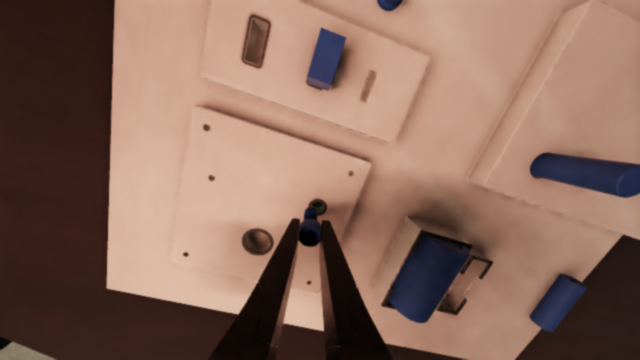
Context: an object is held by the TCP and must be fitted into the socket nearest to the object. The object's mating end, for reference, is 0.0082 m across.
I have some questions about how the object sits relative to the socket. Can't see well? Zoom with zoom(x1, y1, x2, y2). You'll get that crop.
zoom(240, 160, 340, 260)
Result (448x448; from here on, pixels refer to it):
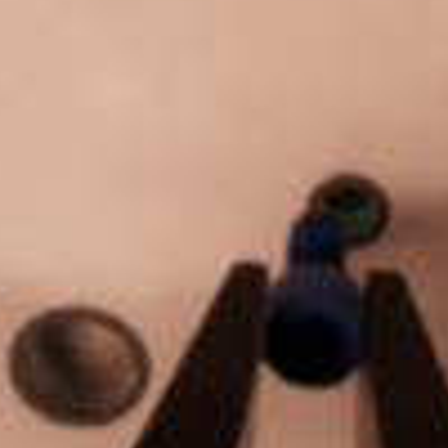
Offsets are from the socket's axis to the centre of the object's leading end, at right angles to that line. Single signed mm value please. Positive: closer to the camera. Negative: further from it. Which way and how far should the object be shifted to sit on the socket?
2.3
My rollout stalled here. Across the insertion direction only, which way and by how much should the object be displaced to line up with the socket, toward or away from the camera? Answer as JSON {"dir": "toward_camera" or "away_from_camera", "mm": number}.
{"dir": "toward_camera", "mm": 2.3}
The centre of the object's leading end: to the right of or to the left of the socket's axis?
left
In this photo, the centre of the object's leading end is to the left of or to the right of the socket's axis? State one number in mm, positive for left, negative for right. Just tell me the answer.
4.8
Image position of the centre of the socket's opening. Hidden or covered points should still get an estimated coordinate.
(347, 213)
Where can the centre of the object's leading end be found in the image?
(316, 236)
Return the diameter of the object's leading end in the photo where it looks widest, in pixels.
55
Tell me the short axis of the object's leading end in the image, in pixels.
50
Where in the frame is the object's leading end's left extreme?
(287, 237)
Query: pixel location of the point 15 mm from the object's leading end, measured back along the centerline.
(315, 288)
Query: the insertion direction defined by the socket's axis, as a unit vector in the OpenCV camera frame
[-0.04, -0.29, 0.96]
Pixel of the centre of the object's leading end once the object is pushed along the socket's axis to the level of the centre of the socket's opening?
(316, 228)
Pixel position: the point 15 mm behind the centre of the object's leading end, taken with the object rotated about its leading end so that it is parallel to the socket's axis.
(315, 288)
